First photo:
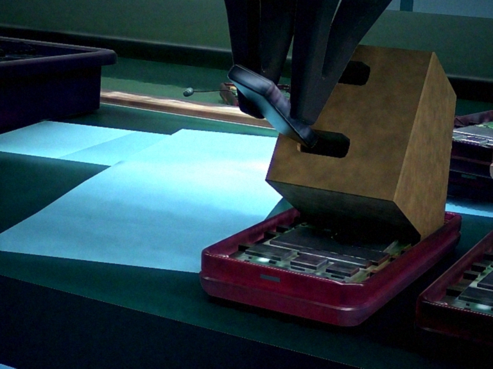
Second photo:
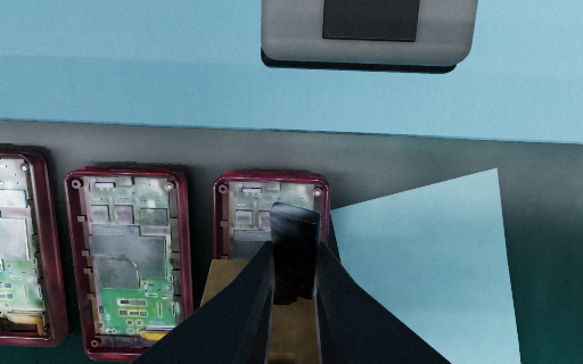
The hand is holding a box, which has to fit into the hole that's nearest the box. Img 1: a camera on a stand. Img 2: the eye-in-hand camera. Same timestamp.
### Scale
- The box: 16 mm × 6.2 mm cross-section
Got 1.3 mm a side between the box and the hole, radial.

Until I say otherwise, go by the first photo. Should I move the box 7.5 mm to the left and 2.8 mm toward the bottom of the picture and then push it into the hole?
Not yet. That move goes the wrong way. Turn the box 18.1° anticlockwise, as seen from its rear end. Shift the box 7.5 mm to the right and 2.8 mm toward the bottom of the picture. Then slide it straight in.
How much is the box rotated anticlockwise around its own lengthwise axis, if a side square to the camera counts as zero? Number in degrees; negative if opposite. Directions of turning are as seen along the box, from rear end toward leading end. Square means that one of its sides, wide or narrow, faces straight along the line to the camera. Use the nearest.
18.0
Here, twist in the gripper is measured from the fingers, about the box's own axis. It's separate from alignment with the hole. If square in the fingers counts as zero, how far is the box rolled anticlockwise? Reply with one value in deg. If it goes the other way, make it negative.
-18.9
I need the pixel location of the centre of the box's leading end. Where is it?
(298, 134)
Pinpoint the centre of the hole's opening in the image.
(323, 143)
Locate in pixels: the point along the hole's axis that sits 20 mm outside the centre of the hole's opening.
(304, 120)
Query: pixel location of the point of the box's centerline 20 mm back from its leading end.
(278, 111)
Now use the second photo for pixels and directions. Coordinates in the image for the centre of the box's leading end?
(295, 290)
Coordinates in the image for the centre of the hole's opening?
(275, 294)
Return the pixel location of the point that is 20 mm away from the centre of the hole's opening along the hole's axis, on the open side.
(273, 266)
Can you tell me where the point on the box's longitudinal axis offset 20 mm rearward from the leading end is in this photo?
(295, 261)
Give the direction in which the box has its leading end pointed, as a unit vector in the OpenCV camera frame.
[0.01, 0.75, 0.66]
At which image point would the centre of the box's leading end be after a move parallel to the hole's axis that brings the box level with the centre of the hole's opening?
(294, 295)
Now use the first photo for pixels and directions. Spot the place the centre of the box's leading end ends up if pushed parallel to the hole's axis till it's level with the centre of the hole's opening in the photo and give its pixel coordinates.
(302, 138)
